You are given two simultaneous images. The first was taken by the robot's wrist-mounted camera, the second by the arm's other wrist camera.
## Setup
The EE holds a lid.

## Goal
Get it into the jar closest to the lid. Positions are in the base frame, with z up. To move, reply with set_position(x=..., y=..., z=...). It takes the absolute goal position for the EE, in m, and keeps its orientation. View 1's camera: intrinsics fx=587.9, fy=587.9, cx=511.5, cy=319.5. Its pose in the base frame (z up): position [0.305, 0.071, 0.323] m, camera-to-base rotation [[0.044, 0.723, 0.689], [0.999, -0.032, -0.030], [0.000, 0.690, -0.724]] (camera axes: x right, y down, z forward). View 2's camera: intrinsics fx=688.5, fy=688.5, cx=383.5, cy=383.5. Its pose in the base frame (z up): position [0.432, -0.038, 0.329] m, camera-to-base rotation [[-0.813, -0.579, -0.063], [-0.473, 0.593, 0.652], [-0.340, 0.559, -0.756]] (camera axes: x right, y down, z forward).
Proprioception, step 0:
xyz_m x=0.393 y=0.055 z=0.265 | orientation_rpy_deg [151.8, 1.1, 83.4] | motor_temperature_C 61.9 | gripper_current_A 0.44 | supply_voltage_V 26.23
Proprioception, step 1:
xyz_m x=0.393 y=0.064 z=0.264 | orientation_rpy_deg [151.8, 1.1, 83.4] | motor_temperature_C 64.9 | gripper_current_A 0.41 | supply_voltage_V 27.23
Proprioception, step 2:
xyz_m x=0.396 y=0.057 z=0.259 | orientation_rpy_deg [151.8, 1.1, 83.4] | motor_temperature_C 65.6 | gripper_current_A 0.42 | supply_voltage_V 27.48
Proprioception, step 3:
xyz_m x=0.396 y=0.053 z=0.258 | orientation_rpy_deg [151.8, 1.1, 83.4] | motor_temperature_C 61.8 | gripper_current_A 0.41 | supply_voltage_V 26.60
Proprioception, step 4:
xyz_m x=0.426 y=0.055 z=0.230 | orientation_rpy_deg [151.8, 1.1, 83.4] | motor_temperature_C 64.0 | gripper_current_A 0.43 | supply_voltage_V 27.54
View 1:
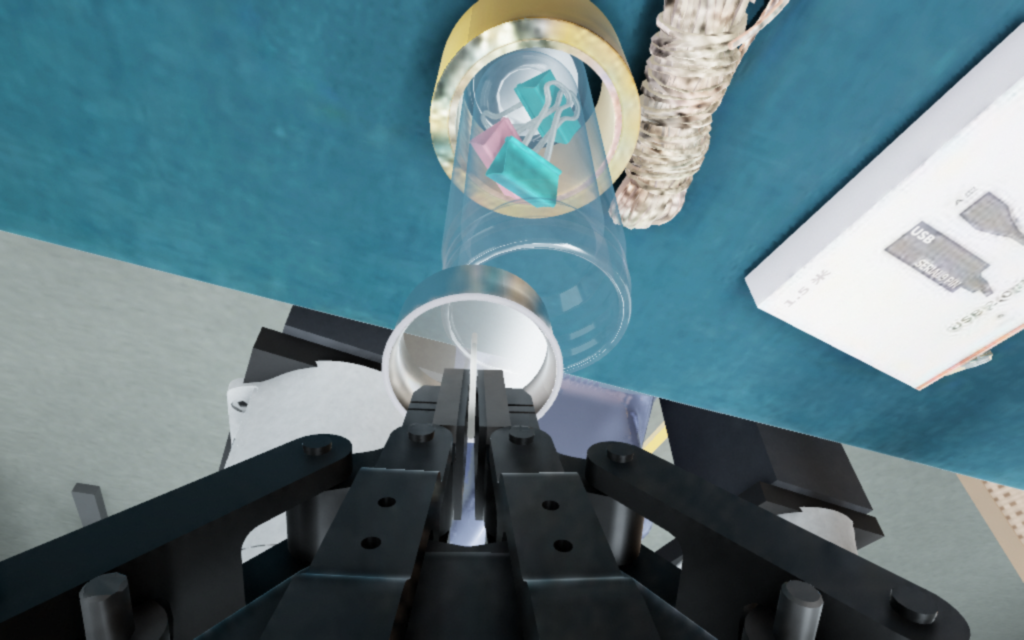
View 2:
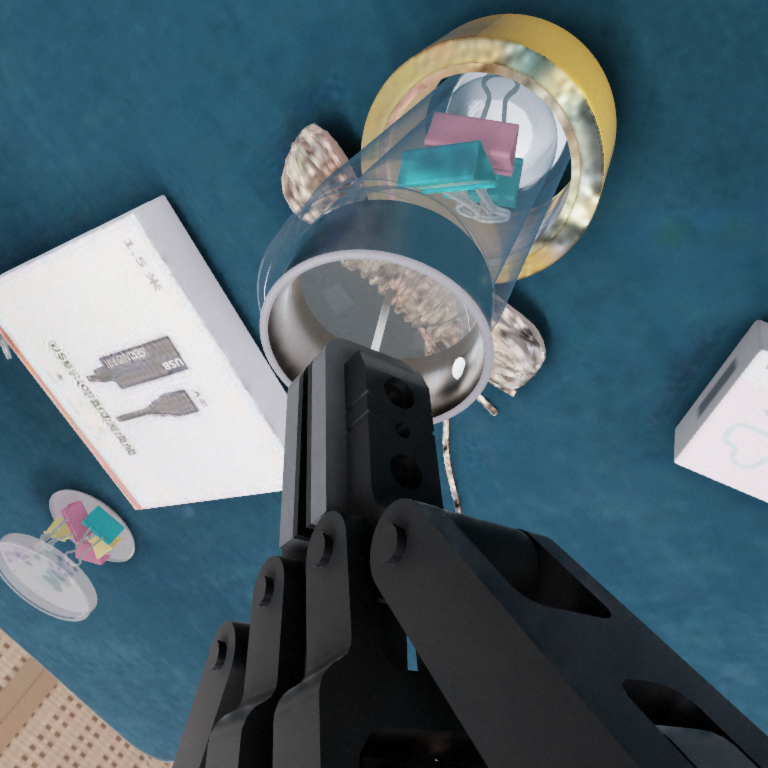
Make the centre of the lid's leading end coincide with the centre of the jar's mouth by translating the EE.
set_position(x=0.428, y=0.074, z=0.222)
